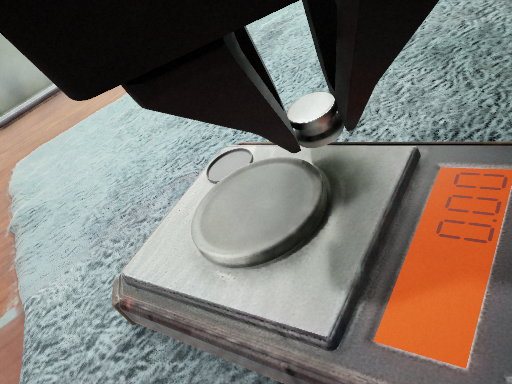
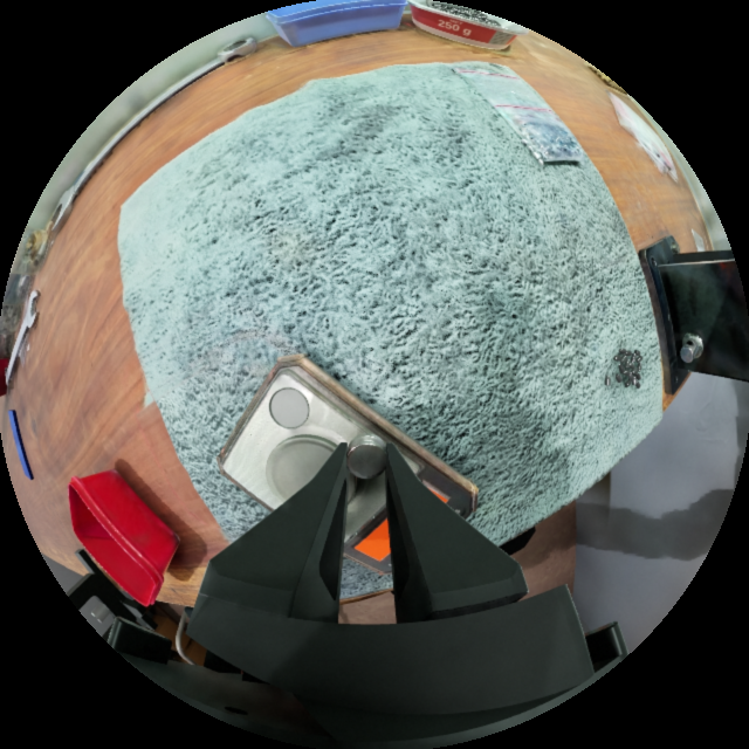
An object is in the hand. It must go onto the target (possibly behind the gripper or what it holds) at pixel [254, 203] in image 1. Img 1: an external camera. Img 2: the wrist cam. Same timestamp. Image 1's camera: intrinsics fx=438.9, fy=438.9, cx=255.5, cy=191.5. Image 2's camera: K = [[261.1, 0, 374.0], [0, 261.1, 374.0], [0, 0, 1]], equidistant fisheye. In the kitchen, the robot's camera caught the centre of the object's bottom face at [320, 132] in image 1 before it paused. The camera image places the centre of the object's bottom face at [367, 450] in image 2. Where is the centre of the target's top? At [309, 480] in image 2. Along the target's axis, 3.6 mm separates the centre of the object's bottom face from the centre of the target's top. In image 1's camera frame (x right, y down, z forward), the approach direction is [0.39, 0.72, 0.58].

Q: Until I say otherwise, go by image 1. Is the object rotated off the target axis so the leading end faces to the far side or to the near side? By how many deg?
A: 3° to the far side
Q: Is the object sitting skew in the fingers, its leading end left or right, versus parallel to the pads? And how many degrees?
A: 0°
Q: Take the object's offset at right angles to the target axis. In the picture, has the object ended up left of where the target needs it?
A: No
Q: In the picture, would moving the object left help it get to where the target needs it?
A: Yes
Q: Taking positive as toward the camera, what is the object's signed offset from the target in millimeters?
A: -16.3 mm
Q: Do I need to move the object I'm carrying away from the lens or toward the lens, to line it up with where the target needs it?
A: I need to move it toward the lens.
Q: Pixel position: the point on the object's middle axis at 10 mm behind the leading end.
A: [310, 108]
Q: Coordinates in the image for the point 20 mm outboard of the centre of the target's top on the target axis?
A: [227, 155]
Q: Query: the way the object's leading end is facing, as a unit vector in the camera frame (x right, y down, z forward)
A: [0.39, 0.69, 0.62]
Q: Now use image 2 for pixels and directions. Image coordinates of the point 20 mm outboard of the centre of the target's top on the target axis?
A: [299, 503]
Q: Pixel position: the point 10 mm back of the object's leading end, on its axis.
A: [366, 461]
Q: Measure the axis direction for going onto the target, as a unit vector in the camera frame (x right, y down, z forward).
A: [-0.01, -0.12, 0.99]
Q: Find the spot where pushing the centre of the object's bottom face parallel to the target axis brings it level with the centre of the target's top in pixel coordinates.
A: [367, 447]
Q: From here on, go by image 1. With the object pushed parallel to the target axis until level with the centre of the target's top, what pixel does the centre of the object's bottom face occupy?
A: [323, 140]
